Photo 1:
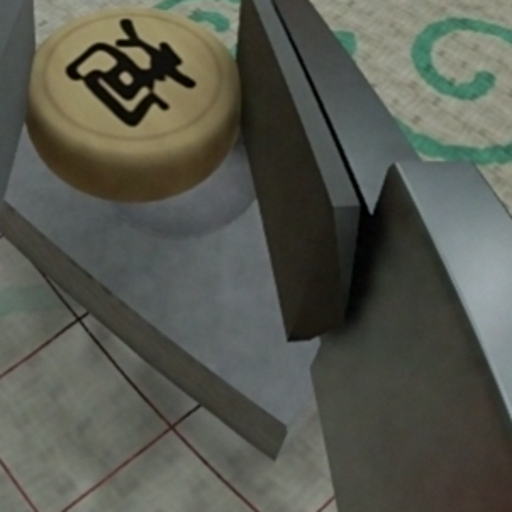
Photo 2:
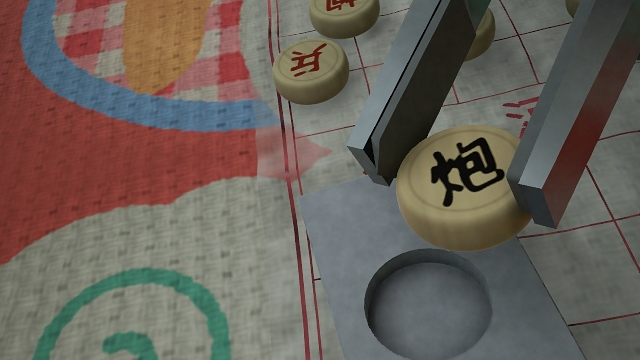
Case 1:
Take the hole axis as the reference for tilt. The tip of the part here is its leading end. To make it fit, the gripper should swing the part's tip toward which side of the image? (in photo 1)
Right
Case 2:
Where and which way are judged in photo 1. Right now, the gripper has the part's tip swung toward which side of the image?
Left
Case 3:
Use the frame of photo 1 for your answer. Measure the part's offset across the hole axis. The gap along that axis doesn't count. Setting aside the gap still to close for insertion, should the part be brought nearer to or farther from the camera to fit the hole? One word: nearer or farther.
farther
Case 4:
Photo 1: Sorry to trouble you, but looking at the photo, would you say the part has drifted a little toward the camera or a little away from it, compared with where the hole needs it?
toward
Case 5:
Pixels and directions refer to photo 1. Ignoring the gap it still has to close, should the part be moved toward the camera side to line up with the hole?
No
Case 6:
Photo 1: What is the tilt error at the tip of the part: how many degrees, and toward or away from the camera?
2° away from the camera
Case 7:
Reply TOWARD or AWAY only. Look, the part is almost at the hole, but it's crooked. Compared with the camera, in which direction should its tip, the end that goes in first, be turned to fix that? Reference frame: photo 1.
TOWARD
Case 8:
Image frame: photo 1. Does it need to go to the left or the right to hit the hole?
right
